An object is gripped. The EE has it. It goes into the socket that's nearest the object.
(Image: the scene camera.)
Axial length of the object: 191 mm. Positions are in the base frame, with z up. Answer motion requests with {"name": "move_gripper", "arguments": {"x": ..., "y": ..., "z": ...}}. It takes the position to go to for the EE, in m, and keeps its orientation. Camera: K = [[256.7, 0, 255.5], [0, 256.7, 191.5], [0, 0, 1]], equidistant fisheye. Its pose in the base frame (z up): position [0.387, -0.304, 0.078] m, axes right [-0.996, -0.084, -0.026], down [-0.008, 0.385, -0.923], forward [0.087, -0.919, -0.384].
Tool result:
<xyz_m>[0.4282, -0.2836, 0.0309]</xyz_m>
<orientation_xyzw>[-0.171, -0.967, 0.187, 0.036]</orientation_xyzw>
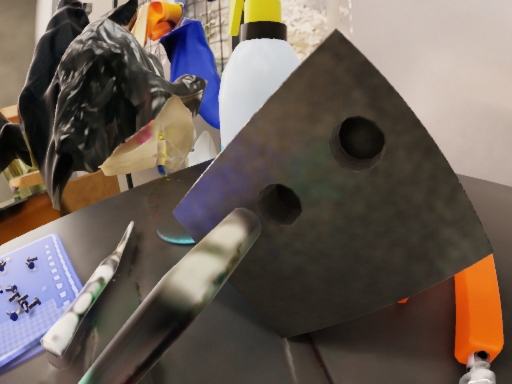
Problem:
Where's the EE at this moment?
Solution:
[0.4282, -0.2836, 0.0309]
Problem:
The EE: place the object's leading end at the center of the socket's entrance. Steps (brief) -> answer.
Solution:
Now at [0.4282, -0.2836, 0.0309]
Move by [-0.0100, -0.0169, -0.0024]
x: 0.4282 - 0.0100 = 0.4182
y: -0.2836 - 0.0169 = -0.3005
z: 0.0309 - 0.0024 = 0.0285
Answer: {"name": "move_gripper", "arguments": {"x": 0.4182, "y": -0.3005, "z": 0.0285}}
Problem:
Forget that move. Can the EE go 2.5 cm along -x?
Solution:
{"name": "move_gripper", "arguments": {"x": 0.4032, "y": -0.2836, "z": 0.0309}}
